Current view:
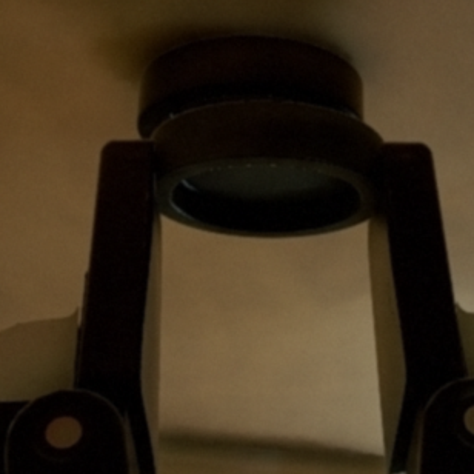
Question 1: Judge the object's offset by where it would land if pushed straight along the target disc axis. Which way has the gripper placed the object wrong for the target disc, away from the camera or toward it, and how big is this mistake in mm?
Toward the camera, 6 mm.
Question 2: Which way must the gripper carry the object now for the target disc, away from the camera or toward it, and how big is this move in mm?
Away from the camera, 6 mm.
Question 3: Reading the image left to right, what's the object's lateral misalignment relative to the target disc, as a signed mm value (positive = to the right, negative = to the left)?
+2 mm
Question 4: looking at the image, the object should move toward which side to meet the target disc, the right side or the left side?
the left side
